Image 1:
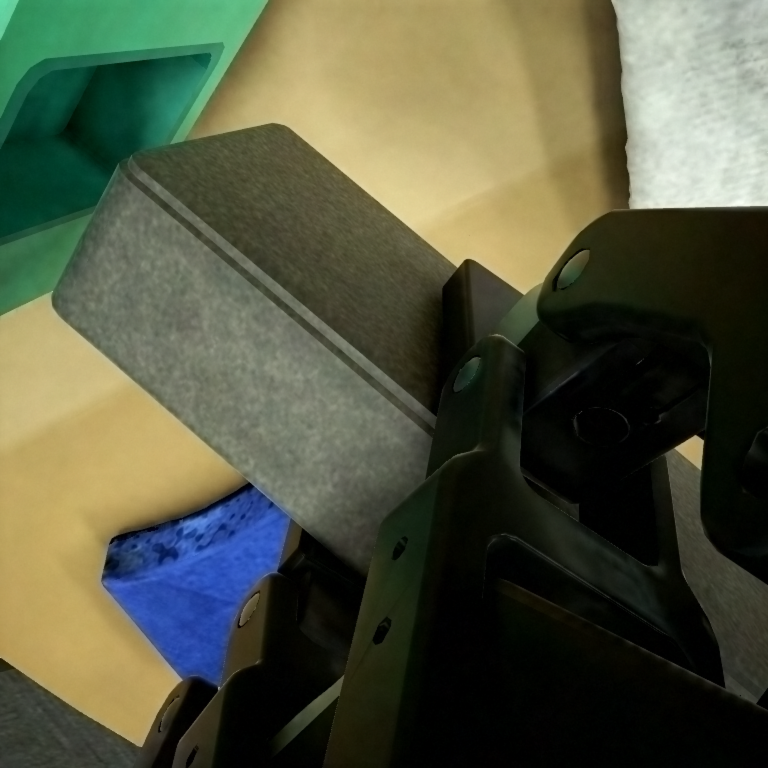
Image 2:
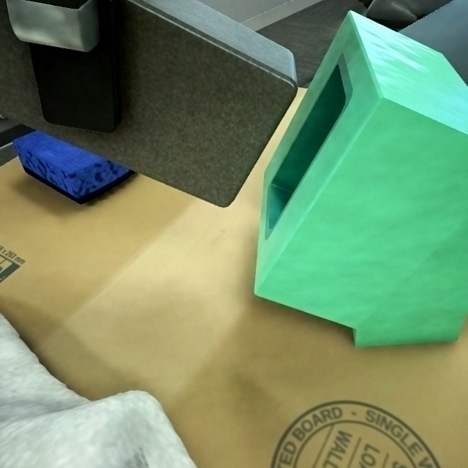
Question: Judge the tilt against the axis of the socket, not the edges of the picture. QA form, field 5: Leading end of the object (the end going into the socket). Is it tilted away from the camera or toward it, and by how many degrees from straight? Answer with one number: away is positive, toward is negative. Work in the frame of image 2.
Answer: 3°

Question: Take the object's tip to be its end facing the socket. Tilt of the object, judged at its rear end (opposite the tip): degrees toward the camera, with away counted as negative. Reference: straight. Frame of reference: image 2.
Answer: 3°

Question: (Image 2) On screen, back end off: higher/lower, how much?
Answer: Higher, 3°
